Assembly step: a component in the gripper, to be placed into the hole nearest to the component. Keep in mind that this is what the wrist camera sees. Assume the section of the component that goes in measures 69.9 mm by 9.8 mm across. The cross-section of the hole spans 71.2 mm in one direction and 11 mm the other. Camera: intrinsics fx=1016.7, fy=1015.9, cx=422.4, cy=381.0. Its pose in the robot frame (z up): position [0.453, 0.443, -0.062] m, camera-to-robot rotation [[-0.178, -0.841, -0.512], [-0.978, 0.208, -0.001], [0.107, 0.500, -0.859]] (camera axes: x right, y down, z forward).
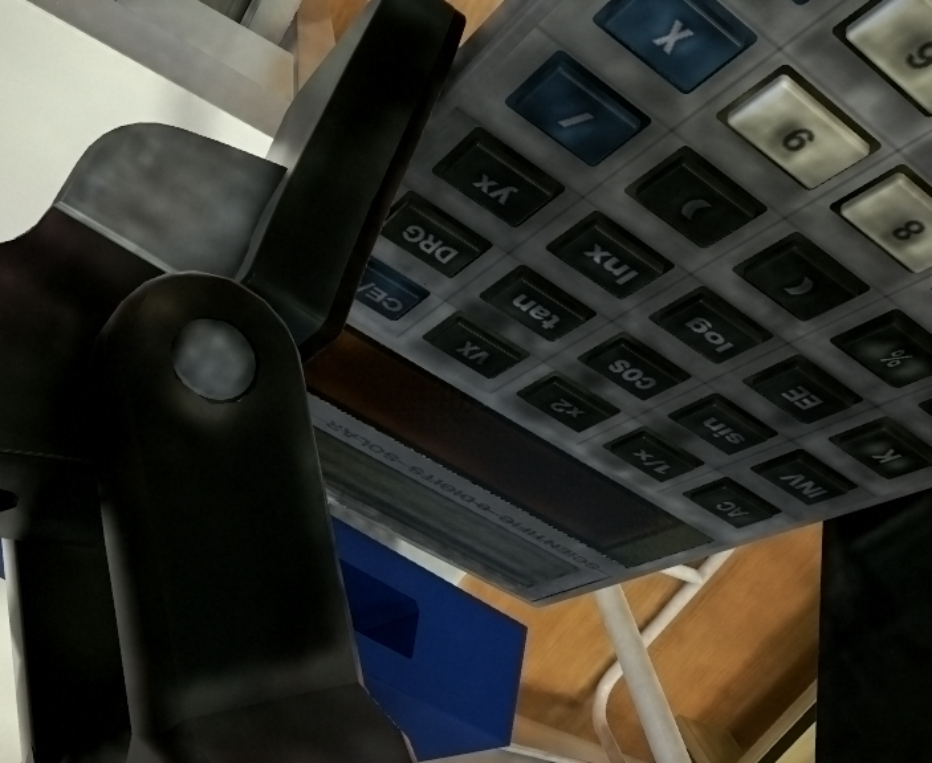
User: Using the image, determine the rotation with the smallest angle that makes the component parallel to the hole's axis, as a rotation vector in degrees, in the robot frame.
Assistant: [4, 1, -4]

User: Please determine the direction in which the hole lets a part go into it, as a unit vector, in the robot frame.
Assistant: [-0.56, 0.68, -0.48]

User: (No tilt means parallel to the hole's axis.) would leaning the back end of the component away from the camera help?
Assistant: yes

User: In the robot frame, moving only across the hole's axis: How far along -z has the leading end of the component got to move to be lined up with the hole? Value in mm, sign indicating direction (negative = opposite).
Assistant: -0.3

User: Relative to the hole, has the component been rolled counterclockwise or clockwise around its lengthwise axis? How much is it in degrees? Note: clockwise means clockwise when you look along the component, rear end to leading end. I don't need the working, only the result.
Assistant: 0.6° counterclockwise
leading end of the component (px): (362, 490)
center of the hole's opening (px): (259, 547)
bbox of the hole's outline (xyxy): [57, 418, 423, 659]
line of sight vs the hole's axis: 33.7°
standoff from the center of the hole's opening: 31.1 mm
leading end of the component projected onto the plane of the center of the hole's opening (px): (257, 544)
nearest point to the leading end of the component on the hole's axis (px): (364, 493)
